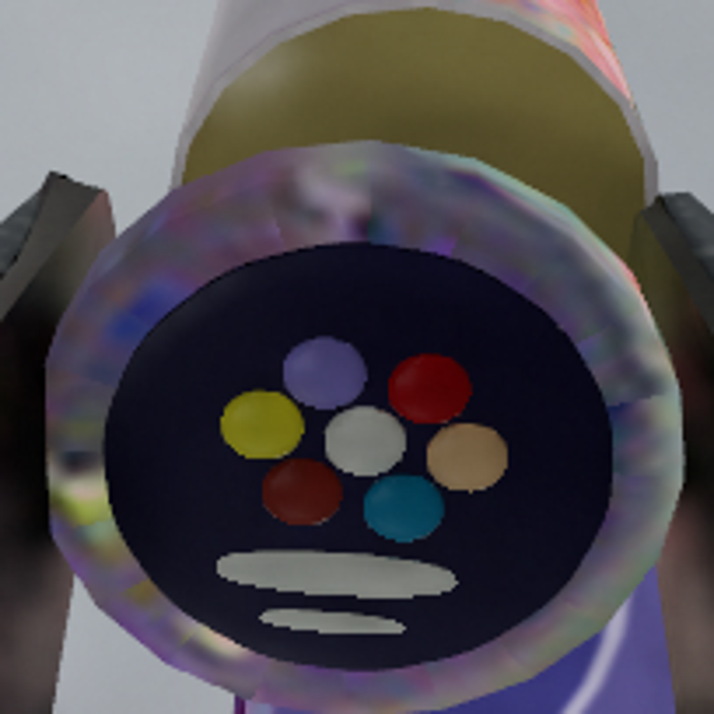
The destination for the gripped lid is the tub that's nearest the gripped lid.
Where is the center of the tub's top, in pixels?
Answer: (413, 219)

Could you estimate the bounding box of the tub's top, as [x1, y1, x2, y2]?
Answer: [255, 80, 571, 347]

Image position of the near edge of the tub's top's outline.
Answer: (412, 79)

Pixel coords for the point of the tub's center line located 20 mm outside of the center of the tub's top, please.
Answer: (419, 362)

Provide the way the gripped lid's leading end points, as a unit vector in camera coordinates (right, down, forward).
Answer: [0.02, -0.36, 0.93]

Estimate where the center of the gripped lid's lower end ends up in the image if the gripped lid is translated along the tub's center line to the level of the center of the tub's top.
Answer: (359, 236)

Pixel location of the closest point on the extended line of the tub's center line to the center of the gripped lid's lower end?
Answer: (421, 403)

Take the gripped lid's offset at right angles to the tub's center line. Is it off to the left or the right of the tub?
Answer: left

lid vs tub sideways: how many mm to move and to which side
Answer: 5 mm, right

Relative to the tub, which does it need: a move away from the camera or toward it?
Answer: toward

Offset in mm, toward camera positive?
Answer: -2 mm

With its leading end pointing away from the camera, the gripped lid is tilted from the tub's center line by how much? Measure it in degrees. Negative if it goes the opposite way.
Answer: 4
